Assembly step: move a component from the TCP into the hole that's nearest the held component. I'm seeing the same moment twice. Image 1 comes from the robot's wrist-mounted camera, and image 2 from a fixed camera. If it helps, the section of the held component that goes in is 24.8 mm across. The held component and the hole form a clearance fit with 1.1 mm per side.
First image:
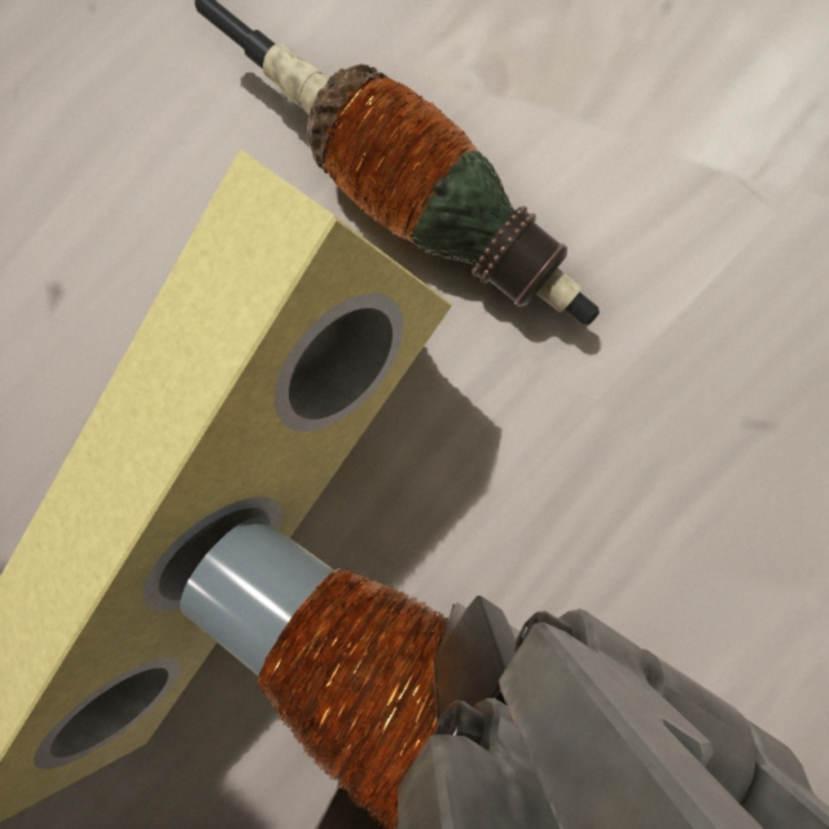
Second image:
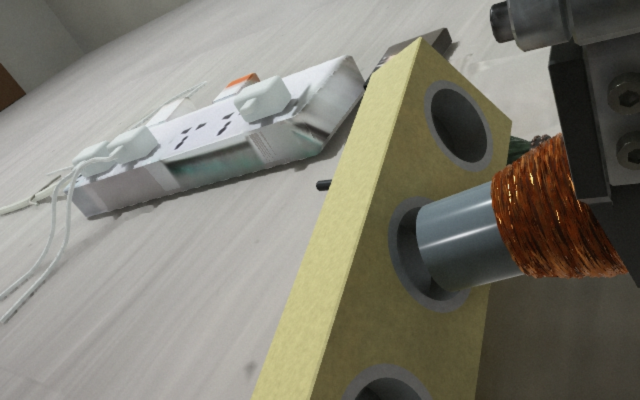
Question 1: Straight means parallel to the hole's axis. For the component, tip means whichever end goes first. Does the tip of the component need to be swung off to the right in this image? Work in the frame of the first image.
Yes.
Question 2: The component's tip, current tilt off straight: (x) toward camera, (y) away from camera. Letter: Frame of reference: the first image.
x
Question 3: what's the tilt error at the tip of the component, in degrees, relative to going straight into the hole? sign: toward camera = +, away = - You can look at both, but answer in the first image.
+4°
